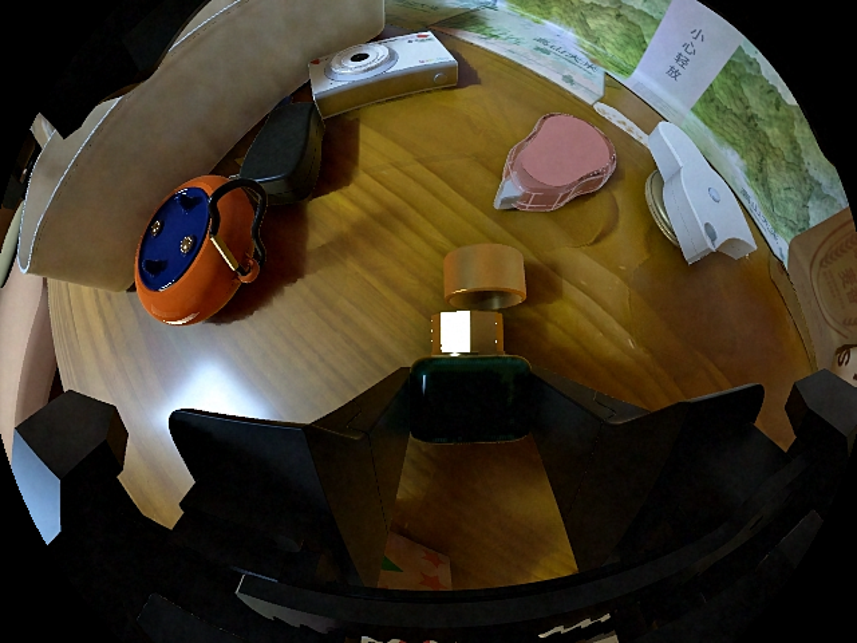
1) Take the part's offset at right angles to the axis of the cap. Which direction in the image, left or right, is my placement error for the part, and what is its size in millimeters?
Left, 6.8 mm
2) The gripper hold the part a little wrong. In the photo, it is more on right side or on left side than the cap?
Left side
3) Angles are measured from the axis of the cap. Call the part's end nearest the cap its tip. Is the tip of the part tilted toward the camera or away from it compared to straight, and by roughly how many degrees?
Toward the camera, 5.2°
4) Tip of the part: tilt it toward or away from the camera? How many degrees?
Away, 5.2°
